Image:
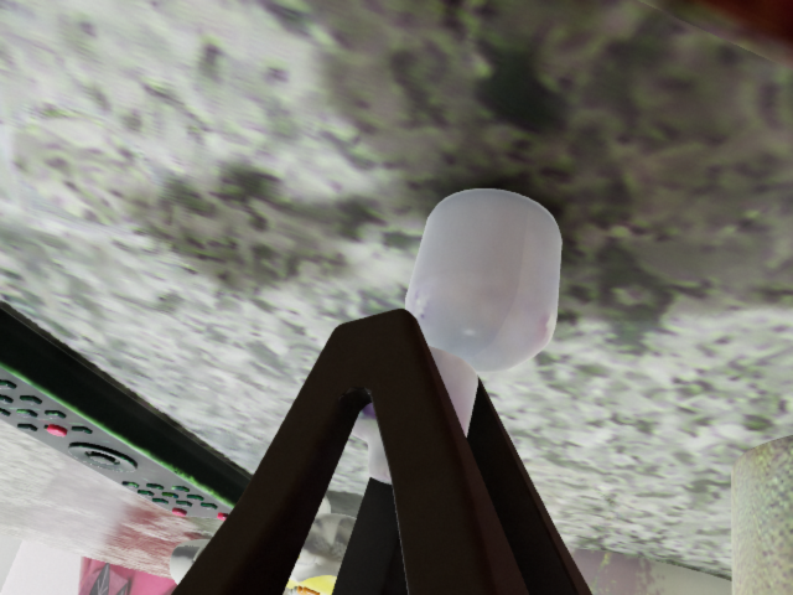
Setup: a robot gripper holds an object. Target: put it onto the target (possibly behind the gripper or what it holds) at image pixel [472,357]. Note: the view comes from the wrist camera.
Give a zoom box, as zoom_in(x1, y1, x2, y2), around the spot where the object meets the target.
zoom_in(240, 200, 550, 510)
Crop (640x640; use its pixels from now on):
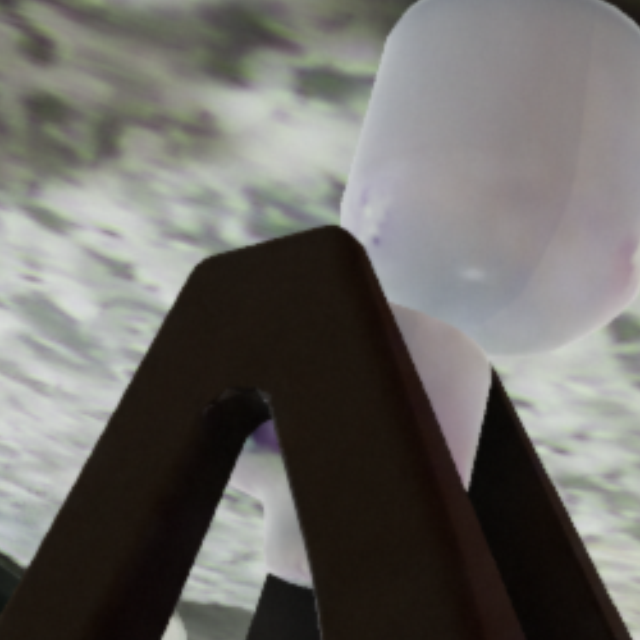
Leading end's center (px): [361, 339]
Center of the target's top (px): [478, 326]
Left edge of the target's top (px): [387, 308]
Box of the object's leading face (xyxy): [231, 283, 493, 388]
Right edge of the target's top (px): [571, 343]
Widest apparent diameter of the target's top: 185 px
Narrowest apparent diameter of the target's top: 82 px
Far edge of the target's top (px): [469, 364]
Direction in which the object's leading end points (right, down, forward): [0.20, -0.89, 0.41]
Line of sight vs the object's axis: 70.4°
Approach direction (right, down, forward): [0.20, -0.85, 0.49]
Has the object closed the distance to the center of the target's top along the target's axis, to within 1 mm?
No
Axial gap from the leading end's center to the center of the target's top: 8 mm
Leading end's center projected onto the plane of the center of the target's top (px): [378, 258]
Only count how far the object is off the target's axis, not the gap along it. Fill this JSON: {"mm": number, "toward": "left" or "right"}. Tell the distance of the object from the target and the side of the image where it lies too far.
{"mm": 10, "toward": "left"}
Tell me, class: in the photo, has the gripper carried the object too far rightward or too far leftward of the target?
It has carried it too far leftward.
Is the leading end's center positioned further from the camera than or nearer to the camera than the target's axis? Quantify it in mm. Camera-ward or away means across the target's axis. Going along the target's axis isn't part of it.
Nearer, 9 mm
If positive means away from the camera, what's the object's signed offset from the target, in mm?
-9 mm
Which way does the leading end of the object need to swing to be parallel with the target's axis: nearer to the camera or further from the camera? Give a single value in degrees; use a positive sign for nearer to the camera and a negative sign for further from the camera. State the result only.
-5.3
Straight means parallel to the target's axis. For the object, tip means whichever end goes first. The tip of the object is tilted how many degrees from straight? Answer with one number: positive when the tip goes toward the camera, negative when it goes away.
+5.3°
